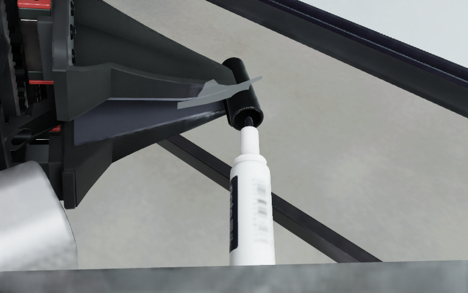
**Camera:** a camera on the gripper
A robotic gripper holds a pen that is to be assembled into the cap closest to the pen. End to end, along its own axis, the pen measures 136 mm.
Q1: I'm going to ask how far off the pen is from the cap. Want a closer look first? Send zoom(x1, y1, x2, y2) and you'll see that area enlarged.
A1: zoom(190, 80, 300, 190)
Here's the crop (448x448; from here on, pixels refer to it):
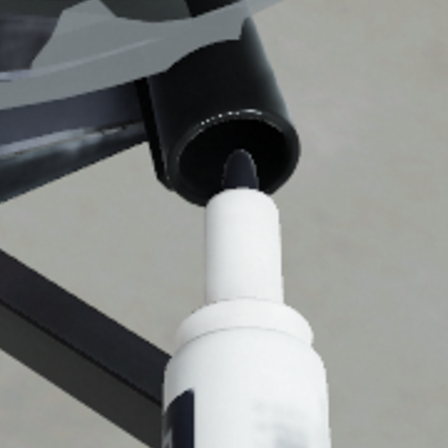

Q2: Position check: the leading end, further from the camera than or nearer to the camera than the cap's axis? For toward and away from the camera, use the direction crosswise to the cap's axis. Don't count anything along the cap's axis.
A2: nearer

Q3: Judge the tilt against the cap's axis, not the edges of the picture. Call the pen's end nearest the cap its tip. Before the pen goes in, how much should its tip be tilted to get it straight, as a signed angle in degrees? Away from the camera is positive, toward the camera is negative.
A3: +3.1°

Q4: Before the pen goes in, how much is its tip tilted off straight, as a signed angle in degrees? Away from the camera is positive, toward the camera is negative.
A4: -3.1°

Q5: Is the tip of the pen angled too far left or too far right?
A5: Too far right

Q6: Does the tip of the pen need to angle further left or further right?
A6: Further left

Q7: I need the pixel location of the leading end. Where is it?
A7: (239, 152)

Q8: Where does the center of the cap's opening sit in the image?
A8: (234, 162)

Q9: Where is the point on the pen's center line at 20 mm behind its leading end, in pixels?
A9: (243, 313)

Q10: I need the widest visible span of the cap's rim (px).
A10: 113 px

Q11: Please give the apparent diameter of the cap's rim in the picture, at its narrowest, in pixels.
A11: 79 px

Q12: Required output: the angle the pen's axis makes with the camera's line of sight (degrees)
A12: 49.5°

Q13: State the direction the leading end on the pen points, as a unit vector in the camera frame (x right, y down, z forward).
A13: [0.00, -0.80, 0.60]

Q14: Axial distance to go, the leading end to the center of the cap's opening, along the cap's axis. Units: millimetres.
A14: 3.1 mm

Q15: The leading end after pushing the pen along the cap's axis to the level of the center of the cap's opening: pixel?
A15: (233, 131)

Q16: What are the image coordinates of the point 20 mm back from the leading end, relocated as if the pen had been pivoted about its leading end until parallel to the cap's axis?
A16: (282, 298)
